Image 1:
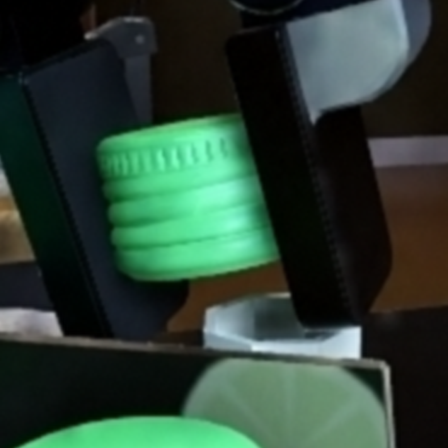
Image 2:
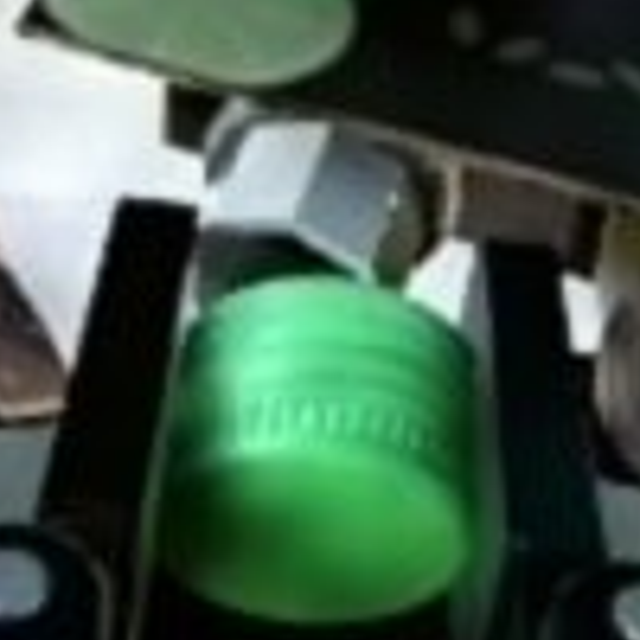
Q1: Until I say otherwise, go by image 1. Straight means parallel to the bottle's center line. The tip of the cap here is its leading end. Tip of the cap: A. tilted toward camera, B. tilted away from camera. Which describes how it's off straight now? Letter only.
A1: A
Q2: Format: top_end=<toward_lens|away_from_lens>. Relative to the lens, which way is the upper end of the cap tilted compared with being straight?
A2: top_end=away_from_lens
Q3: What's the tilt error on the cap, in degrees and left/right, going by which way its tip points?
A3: 10° right
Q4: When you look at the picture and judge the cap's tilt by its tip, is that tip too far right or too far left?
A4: The tip is too far right.
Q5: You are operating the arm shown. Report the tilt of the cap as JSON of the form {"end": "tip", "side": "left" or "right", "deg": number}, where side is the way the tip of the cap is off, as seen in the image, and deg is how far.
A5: {"end": "tip", "side": "right", "deg": 10}
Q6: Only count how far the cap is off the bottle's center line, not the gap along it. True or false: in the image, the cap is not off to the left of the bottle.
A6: False
